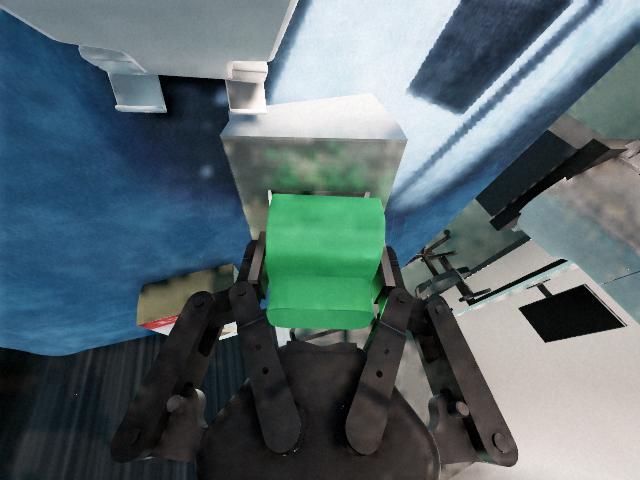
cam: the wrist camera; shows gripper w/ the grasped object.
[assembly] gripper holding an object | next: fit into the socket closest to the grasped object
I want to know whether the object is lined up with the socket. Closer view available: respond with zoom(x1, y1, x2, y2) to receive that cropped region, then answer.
zoom(170, 140, 410, 380)
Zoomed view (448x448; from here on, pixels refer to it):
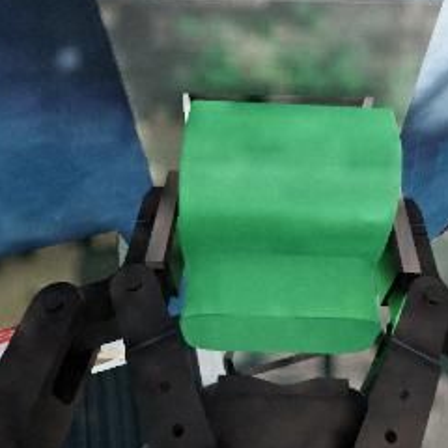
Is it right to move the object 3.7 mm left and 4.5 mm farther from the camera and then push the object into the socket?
Yes. It's already straight, so go ahead.
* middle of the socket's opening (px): (273, 159)
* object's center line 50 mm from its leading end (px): (282, 290)
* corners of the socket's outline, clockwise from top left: (173, 93), (374, 96), (346, 209), (197, 207)
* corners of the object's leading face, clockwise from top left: (182, 97), (392, 106), (355, 220), (201, 215)
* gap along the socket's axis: 9.2 mm
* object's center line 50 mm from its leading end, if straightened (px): (285, 290)
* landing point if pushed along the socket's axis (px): (282, 151)
